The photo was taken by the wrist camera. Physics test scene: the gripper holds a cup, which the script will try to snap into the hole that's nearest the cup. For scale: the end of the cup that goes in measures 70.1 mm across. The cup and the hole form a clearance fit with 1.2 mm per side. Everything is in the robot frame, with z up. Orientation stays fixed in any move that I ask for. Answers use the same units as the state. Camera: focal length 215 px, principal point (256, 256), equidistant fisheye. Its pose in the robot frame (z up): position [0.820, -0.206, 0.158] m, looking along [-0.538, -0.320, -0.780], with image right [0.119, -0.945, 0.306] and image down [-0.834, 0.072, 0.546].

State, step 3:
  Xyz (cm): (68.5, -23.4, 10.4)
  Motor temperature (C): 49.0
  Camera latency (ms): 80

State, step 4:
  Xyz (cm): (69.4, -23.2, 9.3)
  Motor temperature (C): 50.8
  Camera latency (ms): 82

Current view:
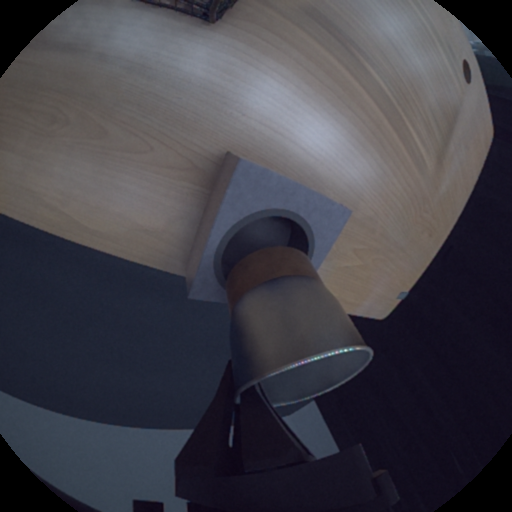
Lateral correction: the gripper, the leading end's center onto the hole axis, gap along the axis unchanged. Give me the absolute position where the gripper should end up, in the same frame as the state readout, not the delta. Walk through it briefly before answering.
Now at (69.4, -23.2, 9.3)
Move by (1.3, 0.0, 0.0)
x: 69.4 + 1.3 = 70.7
y: -23.2 + 0.0 = -23.2
z: 9.3 + 0.0 = 9.3
Final answer: (70.7, -23.2, 9.3)

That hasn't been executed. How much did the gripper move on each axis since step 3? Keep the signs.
(0.9, 0.2, -1.1)
